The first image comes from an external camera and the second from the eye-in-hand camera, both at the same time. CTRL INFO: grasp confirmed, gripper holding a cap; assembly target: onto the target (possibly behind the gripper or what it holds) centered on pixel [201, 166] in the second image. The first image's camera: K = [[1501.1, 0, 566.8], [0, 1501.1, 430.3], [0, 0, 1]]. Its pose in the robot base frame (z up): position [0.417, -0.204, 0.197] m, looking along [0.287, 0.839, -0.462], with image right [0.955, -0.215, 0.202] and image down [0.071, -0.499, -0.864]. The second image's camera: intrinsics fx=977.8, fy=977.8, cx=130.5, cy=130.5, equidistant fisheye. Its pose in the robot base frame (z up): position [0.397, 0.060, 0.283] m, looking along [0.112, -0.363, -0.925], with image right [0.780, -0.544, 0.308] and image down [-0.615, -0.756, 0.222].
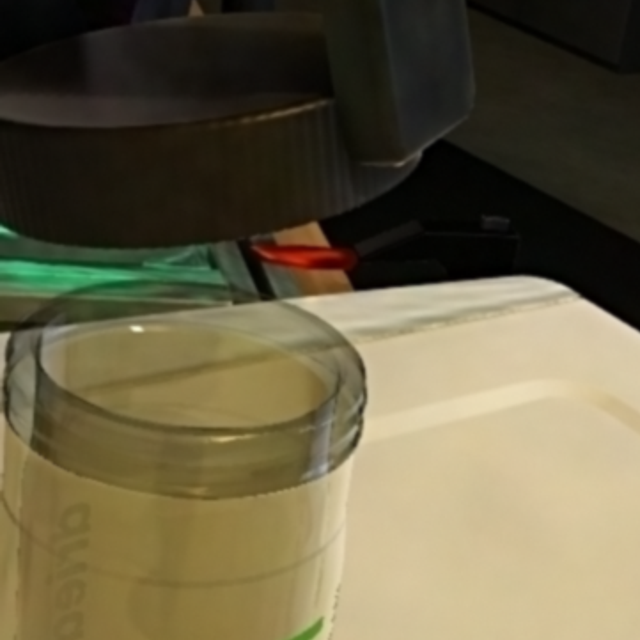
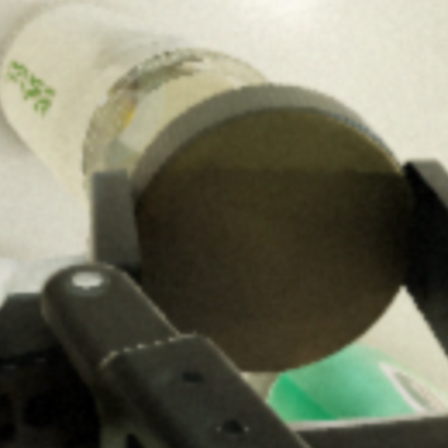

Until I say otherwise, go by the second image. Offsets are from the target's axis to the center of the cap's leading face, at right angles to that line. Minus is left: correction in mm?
-1.4 mm
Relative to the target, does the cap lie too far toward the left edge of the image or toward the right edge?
It lies too far toward the right edge.
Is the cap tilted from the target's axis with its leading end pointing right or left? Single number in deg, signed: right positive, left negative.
13
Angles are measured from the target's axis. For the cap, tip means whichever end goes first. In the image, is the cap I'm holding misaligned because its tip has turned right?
Yes
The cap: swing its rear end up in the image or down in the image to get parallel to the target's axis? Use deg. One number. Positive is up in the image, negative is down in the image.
6
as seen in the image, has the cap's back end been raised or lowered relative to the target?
it's been lowered.
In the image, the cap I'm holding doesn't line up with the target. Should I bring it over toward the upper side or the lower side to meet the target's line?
upper
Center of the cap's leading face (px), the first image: (207, 170)
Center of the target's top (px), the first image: (193, 350)
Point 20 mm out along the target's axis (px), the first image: (207, 206)
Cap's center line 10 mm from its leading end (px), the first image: (193, 88)
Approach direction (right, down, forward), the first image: [-0.20, 0.86, 0.46]
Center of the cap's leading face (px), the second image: (262, 218)
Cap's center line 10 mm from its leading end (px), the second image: (273, 243)
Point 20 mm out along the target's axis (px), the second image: (242, 194)
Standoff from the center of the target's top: 25.8 mm
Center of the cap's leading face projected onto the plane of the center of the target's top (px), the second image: (207, 180)
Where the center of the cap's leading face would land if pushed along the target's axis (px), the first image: (189, 361)
